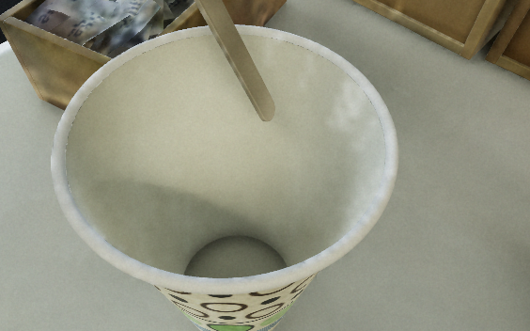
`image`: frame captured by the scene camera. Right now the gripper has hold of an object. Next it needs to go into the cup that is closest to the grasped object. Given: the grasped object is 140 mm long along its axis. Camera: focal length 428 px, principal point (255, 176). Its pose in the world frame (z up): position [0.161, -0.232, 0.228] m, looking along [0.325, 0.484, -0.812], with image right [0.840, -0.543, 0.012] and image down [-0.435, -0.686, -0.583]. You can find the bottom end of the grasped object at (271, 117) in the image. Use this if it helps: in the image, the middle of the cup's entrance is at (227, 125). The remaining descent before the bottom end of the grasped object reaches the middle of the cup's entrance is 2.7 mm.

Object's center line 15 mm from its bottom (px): (245, 70)
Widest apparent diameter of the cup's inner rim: 328 px
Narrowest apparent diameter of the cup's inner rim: 248 px
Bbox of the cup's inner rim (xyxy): [62, 28, 389, 276]
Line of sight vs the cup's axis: 43°
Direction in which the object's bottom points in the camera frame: [0.41, 0.64, 0.65]
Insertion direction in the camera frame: [-0.01, 0.58, 0.81]
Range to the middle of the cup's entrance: 11.0 cm
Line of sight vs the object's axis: 55°
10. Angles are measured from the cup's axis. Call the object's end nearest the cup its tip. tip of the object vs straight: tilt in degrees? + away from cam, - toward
-9°
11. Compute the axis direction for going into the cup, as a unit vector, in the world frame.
[0.00, 0.00, -1.00]
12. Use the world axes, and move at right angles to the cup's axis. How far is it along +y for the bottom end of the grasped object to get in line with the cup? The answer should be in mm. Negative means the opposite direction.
5.8
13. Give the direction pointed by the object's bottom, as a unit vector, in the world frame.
[0.28, -0.35, -0.89]
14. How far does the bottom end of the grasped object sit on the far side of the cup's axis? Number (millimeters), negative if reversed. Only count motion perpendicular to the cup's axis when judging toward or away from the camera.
0.2
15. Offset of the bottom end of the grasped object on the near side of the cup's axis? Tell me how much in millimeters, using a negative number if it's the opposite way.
-0.2
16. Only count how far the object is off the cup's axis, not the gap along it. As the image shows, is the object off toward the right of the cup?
Yes
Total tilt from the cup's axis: 27°
